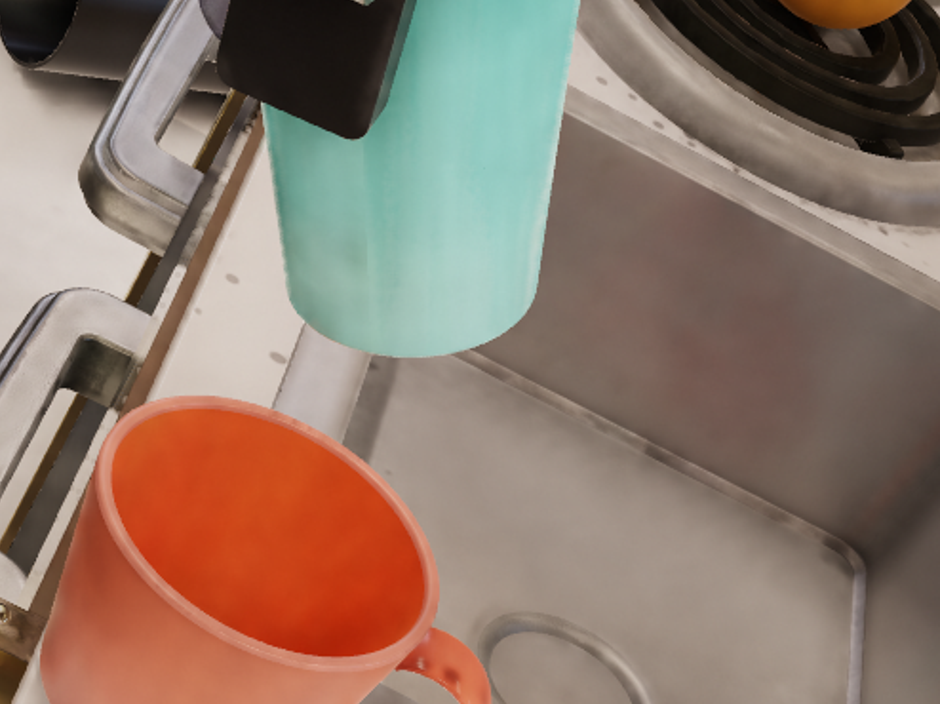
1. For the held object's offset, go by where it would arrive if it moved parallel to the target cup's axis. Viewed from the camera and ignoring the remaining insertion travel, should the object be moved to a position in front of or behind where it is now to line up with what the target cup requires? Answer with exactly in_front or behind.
in_front
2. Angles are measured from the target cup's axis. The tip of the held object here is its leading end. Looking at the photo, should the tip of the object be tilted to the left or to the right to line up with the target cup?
To the left.
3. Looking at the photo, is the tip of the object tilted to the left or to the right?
To the right.
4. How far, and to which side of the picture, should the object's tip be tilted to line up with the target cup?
25° to the left
